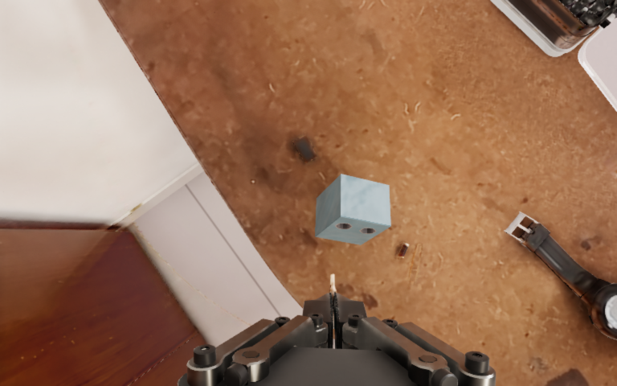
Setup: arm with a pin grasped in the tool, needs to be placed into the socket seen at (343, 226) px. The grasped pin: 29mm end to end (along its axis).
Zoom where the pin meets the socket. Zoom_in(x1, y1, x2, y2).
zoom_in(270, 170, 420, 320)
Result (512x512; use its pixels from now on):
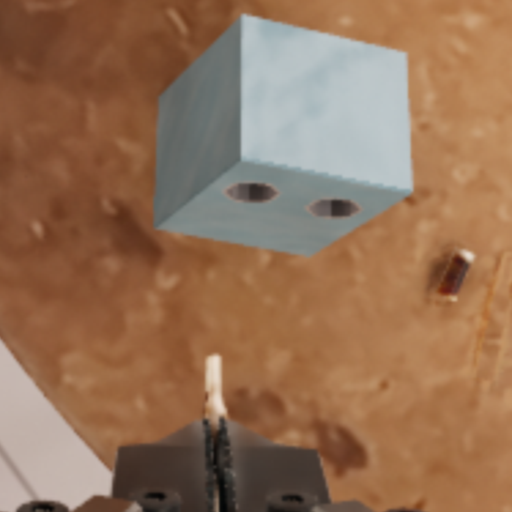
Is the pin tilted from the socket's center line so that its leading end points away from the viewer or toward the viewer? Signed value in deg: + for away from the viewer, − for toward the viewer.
-2
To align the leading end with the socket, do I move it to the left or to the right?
Right
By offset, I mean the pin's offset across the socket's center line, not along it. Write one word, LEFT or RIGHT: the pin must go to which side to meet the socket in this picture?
RIGHT
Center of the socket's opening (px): (251, 192)
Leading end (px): (214, 356)
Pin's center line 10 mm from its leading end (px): (213, 418)
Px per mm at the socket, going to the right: 5.8
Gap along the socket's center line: 30.0 mm
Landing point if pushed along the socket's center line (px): (217, 187)
